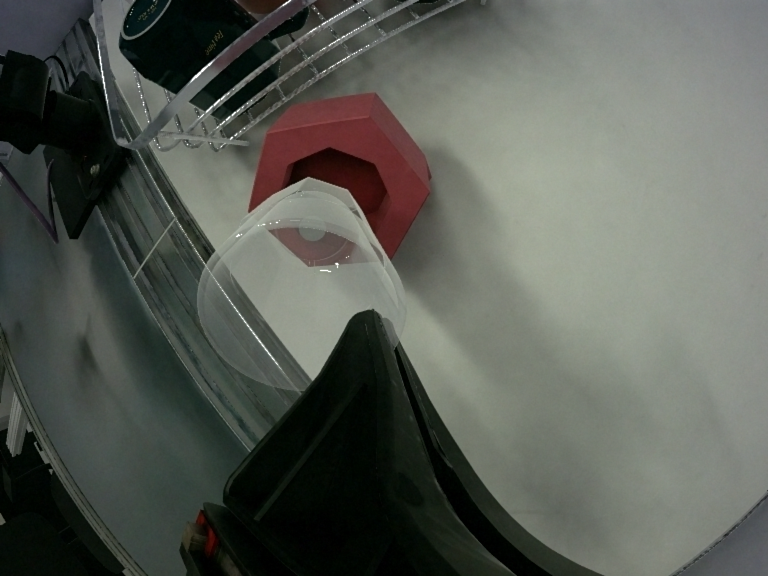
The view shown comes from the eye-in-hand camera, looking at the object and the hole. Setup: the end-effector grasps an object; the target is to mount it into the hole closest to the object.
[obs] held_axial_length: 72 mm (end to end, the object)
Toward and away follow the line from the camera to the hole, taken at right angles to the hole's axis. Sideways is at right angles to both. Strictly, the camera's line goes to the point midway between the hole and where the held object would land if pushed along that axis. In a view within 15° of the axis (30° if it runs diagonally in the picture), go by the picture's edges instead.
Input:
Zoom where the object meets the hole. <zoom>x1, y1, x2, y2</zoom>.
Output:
<zoom>200, 90, 520, 410</zoom>
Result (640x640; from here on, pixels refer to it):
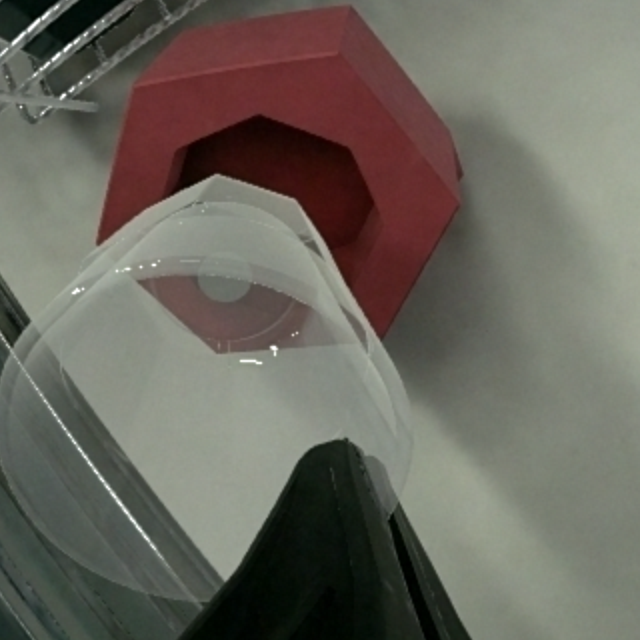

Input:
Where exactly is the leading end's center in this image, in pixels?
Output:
(225, 272)

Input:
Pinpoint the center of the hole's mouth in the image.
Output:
(266, 222)

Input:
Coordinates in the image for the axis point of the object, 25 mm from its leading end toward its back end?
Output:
(218, 320)

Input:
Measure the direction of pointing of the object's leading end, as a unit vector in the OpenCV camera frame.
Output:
[-0.11, -0.54, 0.83]

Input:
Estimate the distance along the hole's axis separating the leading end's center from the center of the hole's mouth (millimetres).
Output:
11

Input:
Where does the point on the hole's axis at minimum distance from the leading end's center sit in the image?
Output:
(259, 246)

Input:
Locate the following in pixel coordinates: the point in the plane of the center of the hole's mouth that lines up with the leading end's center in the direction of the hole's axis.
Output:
(233, 248)

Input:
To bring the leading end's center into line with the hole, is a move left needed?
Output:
no

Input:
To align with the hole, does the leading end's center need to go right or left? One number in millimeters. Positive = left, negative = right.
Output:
-6

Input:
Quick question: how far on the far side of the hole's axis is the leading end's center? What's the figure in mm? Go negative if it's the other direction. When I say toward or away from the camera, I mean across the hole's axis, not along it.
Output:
10

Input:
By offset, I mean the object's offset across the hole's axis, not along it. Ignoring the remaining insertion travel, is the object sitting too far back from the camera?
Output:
Yes.

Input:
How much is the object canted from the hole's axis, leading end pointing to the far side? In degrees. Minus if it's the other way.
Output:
13

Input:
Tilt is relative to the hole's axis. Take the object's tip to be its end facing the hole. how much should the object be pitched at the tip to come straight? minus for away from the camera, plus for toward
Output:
+13°

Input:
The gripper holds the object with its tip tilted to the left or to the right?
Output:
The tip is tilted to the left.

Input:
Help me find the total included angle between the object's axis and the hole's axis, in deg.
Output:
14
